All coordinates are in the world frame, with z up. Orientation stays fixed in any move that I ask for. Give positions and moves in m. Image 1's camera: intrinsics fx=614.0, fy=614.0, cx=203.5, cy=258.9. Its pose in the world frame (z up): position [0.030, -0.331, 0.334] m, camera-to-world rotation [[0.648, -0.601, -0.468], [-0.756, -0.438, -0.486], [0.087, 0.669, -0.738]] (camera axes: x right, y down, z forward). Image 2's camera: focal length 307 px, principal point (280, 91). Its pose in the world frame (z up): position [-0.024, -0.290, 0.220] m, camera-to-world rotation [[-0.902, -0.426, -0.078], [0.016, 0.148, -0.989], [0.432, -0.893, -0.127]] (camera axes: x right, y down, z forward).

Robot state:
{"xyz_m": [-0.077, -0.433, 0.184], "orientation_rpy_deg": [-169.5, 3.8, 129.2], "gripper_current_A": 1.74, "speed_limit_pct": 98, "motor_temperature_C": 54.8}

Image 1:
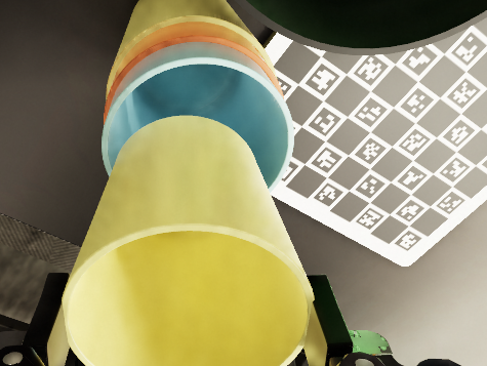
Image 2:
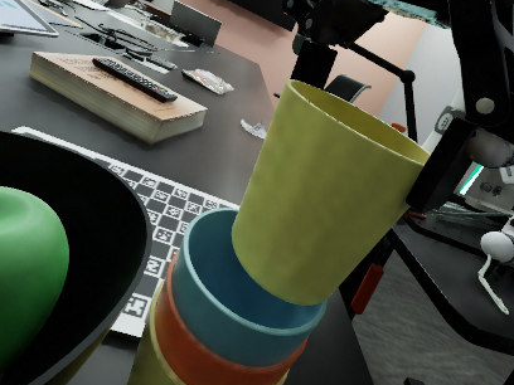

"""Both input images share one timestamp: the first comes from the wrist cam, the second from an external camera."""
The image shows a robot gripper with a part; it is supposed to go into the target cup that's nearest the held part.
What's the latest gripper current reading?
1.74 A
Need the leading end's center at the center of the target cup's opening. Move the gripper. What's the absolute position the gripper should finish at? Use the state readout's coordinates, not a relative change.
[-0.067, -0.432, 0.177]
